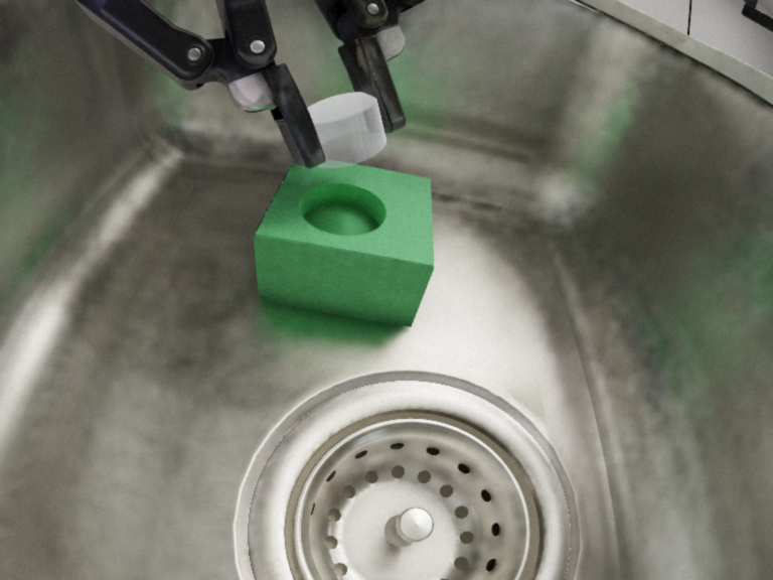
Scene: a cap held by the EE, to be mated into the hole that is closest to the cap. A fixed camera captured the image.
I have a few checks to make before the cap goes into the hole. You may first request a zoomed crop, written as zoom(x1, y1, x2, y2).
zoom(220, 30, 460, 270)
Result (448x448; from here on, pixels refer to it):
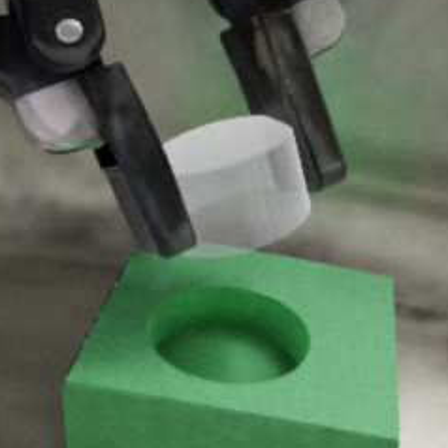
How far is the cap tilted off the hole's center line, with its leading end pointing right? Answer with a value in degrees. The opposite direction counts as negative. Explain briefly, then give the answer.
Leading end at (239,220)
10 mm back along its center line: (226,177)
If it were straight, that would be at (245,176)
The difference has a component of 19.0 px left
At about 5.07 px/mm, that's 19.0 / 5.07 = 3.7 mm
Its rear end leans asin(3.7 / 10) = 22° that way, so its leading end points right
So: +22
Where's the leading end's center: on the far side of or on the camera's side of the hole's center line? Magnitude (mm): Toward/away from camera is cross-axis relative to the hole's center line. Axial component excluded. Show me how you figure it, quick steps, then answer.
Leading end at (239,220), hole at (229,330)
Gap along the axis ≈ 18.6 mm
Pushed straight in, it lands at (228,295)
Its miss has a component of 35.3 px away from the camera
Scale that way ≈ 2.63 px/mm
Offset = 35.3 / 2.63 = 13.4 mm
So: 13.4 mm to the far side
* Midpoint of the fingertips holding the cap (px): (246,217)
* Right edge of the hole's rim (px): (310,341)
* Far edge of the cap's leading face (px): (243,191)
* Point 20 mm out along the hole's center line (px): (241,245)
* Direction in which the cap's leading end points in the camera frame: [0.20, 0.65, 0.73]
